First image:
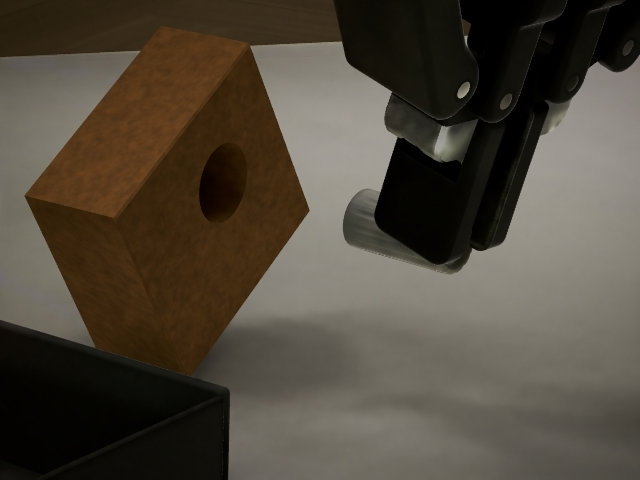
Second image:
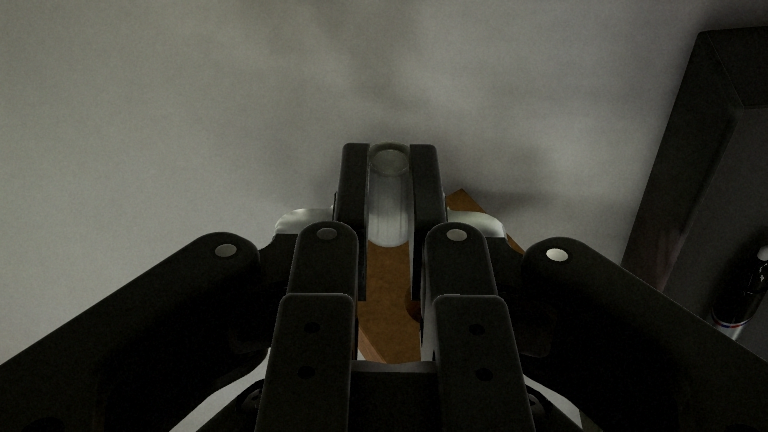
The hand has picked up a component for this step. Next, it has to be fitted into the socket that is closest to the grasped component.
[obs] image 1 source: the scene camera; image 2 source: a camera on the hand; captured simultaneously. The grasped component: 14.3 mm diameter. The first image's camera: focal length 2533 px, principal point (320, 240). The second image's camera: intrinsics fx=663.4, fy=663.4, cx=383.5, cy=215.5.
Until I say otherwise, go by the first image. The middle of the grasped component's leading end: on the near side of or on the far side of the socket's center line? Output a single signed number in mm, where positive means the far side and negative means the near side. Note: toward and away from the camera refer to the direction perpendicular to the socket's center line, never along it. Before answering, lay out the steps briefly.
The first image: leading end at (361, 217), socket at (223, 183)
The second image: leading end at (388, 228), socket at (435, 299)
Let g be the gap along the axis, d the offset away from the first image's camera, and s the offset downward in the first image
s ≈ 0.6 mm
In the first image it looks 33.1 mm out along the axis: 0.84 g + 0.55 d = 33.1
In the second image it looks -11.3 mm across the axis (right is positive): -0.93 d + 0.36 s = -11.3
Solving: g = 31.3 mm, d = 12.4 mm
Answer: 12.4
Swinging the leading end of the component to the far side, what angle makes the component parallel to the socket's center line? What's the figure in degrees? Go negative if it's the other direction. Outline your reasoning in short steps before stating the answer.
If it were straight, the component would be seen about 60° from end-on
It's seen about 54° from end-on
Its rear end leans 60 - 54 = 6° to the near side, so its leading end points to the far side
Answer: -6
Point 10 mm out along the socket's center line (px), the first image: (258, 191)
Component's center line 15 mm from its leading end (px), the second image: (389, 192)
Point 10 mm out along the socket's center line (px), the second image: (433, 281)
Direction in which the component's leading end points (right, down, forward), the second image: [-0.01, 0.65, 0.76]
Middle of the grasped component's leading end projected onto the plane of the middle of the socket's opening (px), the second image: (398, 289)
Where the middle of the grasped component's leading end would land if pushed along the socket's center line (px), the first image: (250, 191)
